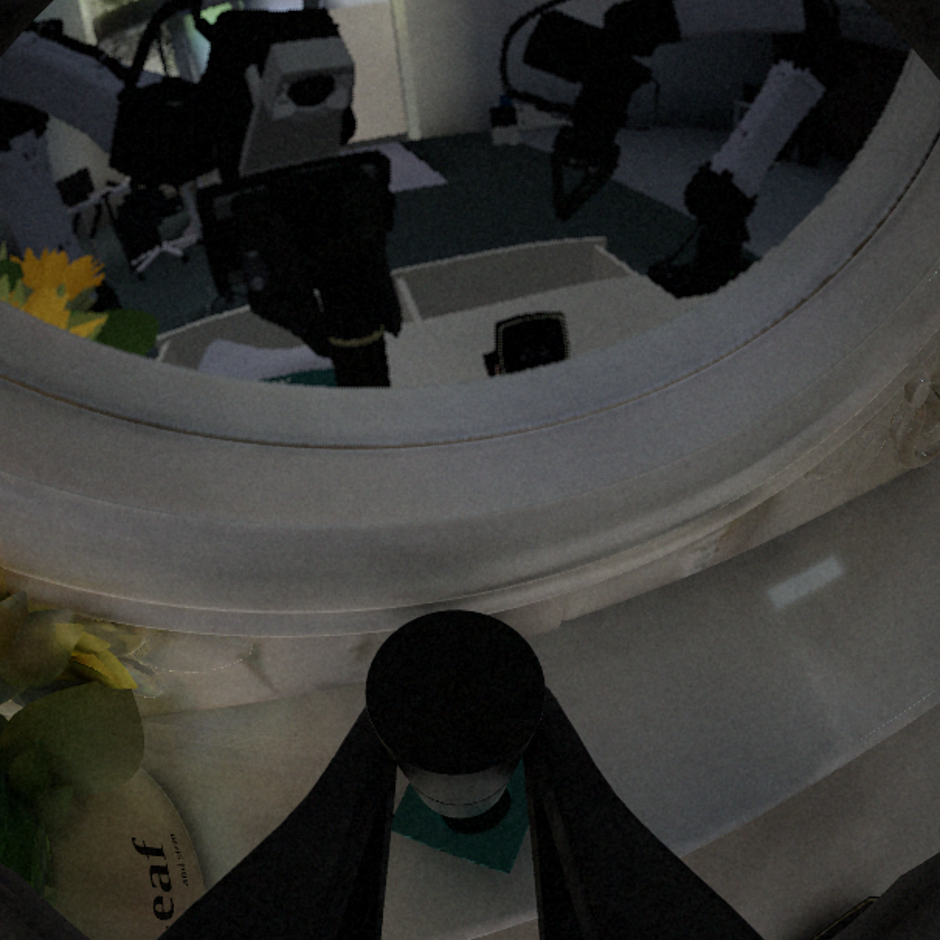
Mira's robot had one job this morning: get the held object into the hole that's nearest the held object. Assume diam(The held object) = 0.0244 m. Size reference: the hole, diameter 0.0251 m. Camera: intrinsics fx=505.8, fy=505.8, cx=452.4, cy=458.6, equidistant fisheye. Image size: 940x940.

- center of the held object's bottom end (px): (460, 774)
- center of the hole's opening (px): (469, 794)
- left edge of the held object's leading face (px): (414, 774)
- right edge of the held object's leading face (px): (507, 773)
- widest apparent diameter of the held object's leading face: 93 px
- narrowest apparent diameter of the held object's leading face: 85 px
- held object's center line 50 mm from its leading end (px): (457, 730)
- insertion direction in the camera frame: [0.09, 0.71, 0.70]
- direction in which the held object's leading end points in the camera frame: [0.02, 0.71, 0.70]
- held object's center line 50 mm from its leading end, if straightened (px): (438, 730)
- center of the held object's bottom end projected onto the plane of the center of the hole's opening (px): (465, 784)

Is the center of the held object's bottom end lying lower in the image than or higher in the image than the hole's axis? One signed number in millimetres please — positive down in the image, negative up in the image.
-3

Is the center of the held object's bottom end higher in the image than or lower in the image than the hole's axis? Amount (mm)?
higher, 3 mm
